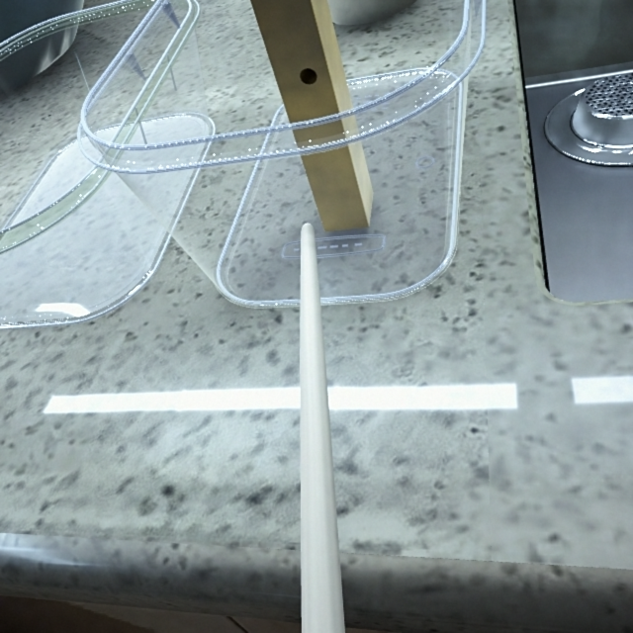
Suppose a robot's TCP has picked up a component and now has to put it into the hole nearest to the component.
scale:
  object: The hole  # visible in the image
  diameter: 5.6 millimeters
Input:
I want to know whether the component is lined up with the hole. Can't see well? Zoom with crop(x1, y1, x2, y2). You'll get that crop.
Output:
crop(170, 0, 470, 300)
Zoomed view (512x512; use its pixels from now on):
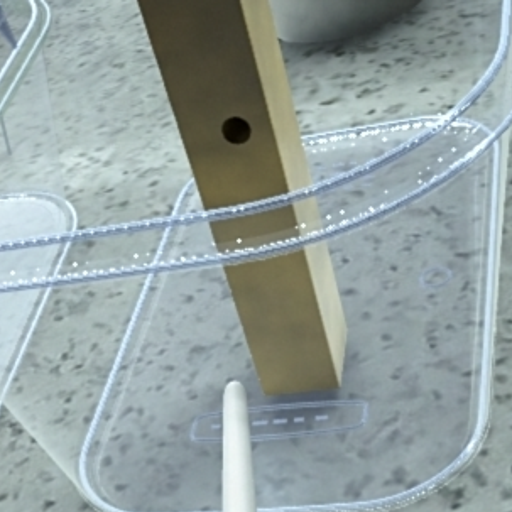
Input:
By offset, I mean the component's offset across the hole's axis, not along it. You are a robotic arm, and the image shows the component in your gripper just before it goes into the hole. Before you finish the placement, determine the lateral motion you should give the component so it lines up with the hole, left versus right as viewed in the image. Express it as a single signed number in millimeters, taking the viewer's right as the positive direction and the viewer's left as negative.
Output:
-10.2 mm
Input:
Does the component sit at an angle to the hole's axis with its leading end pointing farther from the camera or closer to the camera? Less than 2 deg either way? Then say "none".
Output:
Farther
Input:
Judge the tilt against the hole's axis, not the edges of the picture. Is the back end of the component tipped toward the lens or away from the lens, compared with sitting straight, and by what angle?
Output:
Toward the lens, 11°
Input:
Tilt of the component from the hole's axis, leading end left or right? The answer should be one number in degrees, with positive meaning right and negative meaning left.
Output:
-7
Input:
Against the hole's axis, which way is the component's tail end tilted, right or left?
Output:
Right
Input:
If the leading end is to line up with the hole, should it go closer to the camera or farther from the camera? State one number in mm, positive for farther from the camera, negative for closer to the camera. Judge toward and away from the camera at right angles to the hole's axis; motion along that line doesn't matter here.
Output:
-7.1
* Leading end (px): (234, 386)
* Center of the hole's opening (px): (236, 130)
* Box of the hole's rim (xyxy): [221, 116, 251, 144]
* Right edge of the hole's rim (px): (250, 134)
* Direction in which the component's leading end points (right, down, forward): [-0.03, -0.65, 0.76]
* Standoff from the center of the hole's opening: 61.9 mm
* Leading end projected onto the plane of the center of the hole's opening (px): (279, 177)
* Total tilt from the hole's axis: 13 deg
